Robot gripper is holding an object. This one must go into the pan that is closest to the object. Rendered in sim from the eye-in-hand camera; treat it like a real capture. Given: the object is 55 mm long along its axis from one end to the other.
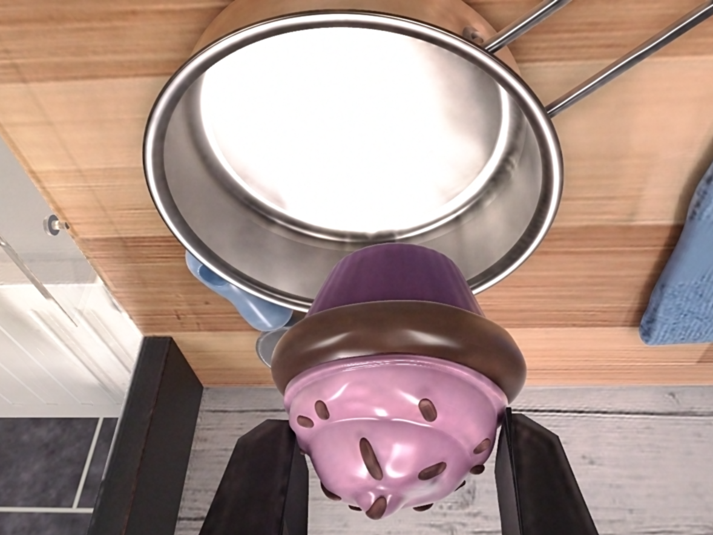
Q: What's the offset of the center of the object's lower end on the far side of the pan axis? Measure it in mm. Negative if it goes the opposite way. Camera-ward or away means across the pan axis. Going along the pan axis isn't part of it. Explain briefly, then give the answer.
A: Leading end at (394, 278), pan at (348, 204)
Gap along the axis ≈ 18.3 mm
Pushed straight in, it lands at (395, 219)
Its miss has a component of 13.0 px further from the camera
Scale that way ≈ 2.79 px/mm
Offset = 13.0 / 2.79 = 4.7 mm
Answer: 4.7
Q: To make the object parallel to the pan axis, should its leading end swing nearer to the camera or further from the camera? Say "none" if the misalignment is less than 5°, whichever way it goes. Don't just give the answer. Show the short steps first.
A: If it were straight, the object would be seen about 53° from end-on
It's seen about 56° from end-on
Its rear end leans 56 - 53 = 3° further from the camera, so its leading end points nearer to the camera
Answer: none
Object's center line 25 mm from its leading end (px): (395, 377)
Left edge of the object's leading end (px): (328, 276)
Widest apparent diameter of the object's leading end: 133 px
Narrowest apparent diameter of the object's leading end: 73 px
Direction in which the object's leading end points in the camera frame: [0.02, -0.84, 0.54]
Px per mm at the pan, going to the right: 4.1
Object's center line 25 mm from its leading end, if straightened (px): (393, 375)
